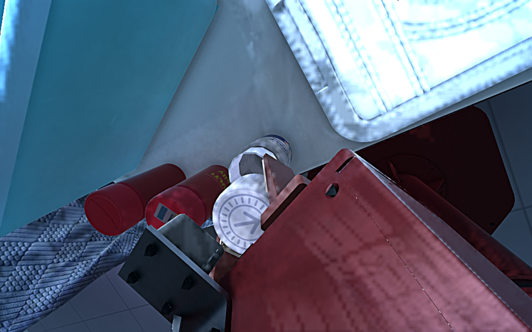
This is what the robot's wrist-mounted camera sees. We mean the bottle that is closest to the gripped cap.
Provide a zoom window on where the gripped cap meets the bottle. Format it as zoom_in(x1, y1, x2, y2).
zoom_in(200, 120, 340, 260)
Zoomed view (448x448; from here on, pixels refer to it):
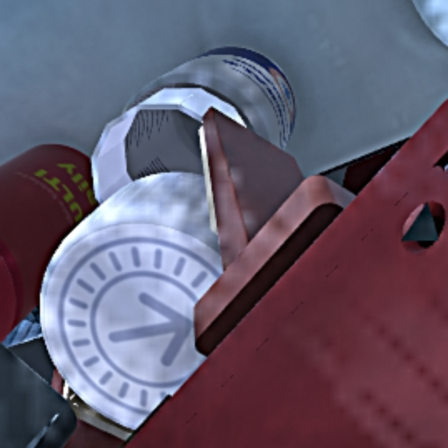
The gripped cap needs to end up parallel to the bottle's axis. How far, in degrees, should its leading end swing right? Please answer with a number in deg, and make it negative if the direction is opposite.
0
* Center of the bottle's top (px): (164, 179)
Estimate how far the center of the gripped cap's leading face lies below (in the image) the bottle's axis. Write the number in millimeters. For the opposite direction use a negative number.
10.6
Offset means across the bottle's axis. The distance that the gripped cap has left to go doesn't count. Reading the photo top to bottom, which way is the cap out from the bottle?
Toward the bottom
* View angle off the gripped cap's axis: 30°
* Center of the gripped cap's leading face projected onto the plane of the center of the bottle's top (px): (219, 222)
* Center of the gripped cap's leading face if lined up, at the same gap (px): (121, 223)
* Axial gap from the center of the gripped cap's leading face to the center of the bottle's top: 30.7 mm
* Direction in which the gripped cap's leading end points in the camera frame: [0.24, -0.25, 0.94]
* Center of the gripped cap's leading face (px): (186, 275)
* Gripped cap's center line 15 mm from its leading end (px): (165, 308)
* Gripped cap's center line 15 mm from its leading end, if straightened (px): (165, 310)
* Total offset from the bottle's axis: 17.7 mm
